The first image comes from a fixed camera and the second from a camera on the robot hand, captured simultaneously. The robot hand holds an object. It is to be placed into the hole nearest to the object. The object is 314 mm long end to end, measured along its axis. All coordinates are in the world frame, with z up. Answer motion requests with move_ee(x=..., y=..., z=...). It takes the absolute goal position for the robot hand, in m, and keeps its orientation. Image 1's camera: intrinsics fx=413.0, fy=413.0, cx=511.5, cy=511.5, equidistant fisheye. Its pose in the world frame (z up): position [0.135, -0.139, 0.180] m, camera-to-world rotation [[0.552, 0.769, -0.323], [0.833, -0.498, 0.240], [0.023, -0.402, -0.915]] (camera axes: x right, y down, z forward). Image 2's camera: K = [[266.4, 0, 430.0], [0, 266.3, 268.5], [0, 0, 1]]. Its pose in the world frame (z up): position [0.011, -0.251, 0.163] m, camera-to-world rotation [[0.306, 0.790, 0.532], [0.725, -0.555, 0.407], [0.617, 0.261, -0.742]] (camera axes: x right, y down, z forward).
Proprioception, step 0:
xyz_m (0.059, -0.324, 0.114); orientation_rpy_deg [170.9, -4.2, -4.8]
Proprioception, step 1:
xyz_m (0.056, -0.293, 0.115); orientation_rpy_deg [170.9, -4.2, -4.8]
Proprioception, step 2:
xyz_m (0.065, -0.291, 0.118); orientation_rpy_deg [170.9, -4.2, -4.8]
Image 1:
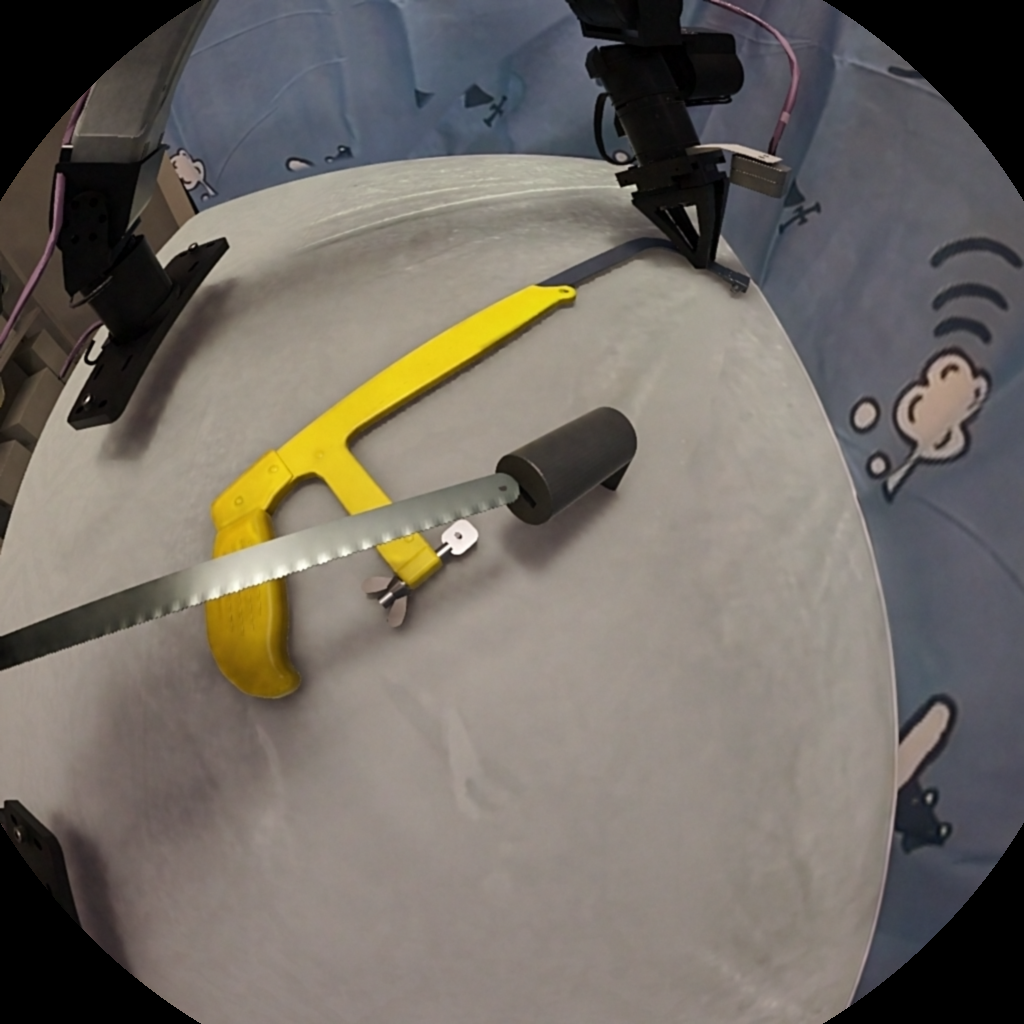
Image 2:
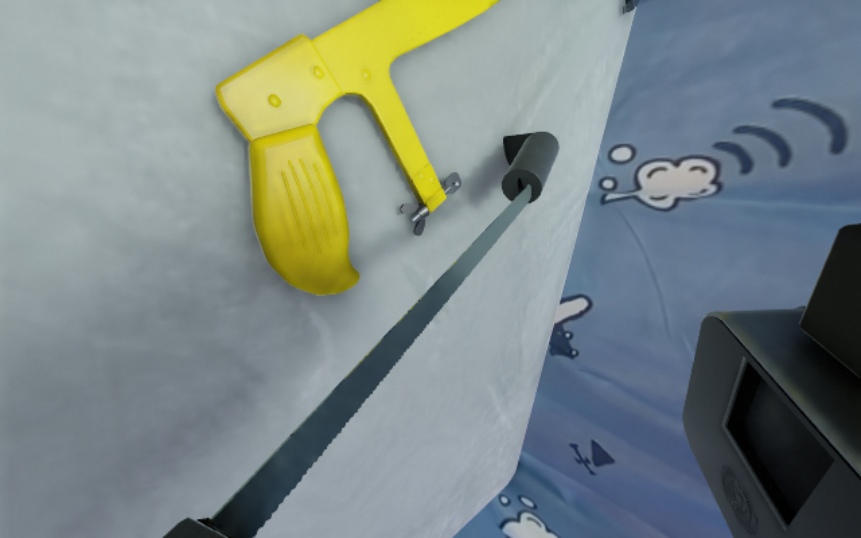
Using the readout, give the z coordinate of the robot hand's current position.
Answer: 0.118
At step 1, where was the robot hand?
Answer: (0.056, -0.293, 0.115)
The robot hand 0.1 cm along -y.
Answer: move_ee(x=0.065, y=-0.292, z=0.118)
